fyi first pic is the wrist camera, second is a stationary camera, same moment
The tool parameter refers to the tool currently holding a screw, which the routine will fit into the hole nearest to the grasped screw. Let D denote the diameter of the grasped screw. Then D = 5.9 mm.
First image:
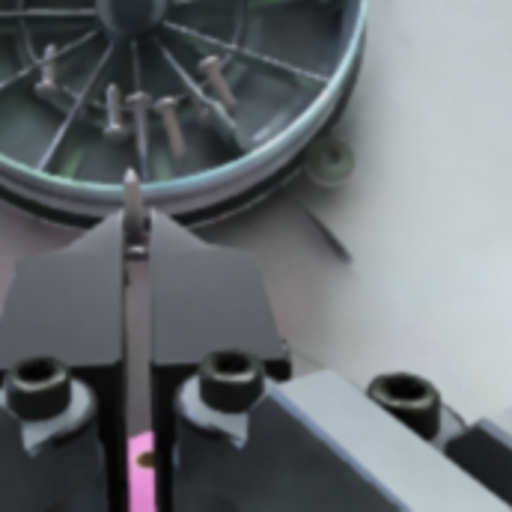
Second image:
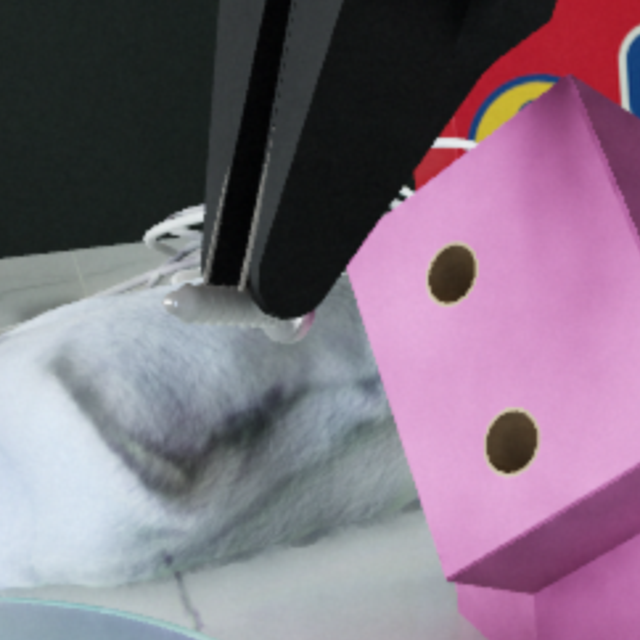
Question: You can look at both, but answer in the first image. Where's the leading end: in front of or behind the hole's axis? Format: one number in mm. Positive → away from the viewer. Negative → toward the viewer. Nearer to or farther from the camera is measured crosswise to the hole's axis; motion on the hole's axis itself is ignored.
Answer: -6.2

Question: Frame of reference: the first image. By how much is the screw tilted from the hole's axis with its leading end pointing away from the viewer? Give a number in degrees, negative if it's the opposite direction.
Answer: -11

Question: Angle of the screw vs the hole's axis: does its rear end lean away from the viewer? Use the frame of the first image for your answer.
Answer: yes

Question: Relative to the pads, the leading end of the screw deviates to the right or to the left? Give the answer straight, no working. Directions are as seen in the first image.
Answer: right
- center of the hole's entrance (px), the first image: [156, 459]
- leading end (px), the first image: [138, 264]
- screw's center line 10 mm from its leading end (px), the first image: [133, 201]
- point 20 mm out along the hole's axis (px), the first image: [146, 341]
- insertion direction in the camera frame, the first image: [0.08, 1.00, 0.01]
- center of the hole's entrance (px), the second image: [511, 442]
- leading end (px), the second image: [298, 309]
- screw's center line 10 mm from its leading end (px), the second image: [213, 305]
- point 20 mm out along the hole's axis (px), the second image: [390, 407]
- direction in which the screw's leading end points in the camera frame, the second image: [0.62, -0.03, 0.78]
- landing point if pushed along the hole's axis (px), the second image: [522, 385]
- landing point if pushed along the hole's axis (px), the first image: [156, 476]
